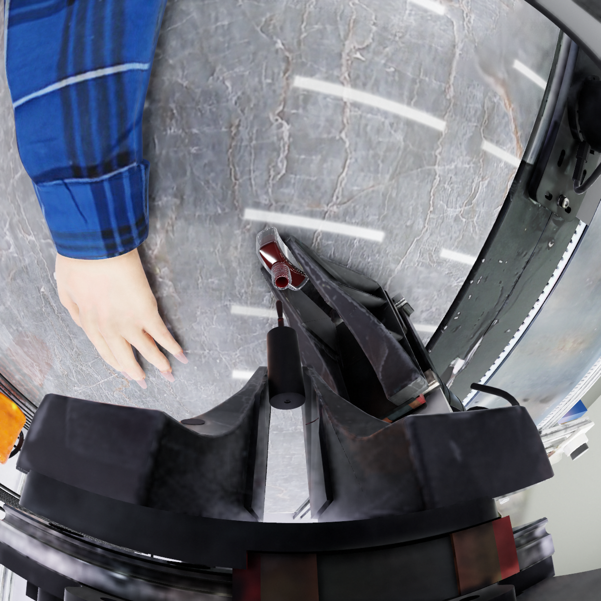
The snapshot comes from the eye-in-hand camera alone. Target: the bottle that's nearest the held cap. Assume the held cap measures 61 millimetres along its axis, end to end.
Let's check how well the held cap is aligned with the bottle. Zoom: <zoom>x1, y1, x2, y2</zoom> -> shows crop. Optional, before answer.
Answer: <zoom>210, 250, 310, 350</zoom>
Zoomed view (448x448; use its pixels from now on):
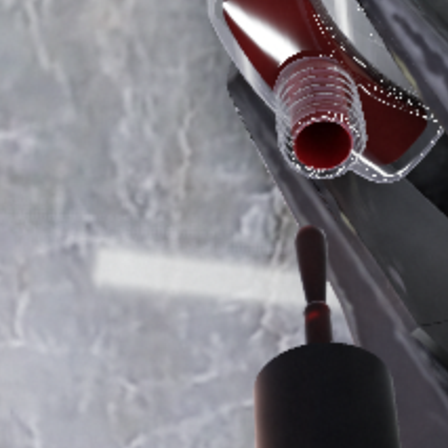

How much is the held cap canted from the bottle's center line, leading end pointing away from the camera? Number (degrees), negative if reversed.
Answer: -5.8
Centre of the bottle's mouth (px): (323, 145)
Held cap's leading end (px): (309, 234)
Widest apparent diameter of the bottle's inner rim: 56 px
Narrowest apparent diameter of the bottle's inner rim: 46 px
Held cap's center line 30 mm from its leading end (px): (324, 424)
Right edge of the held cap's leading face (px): (325, 232)
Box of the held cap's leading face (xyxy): [293, 222, 325, 245]
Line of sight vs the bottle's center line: 32.6°
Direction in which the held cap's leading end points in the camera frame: [-0.10, -0.66, 0.74]
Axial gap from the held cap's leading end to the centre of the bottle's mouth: 20 mm
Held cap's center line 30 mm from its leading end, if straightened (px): (320, 405)
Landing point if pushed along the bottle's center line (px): (304, 146)
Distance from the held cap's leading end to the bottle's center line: 2 mm
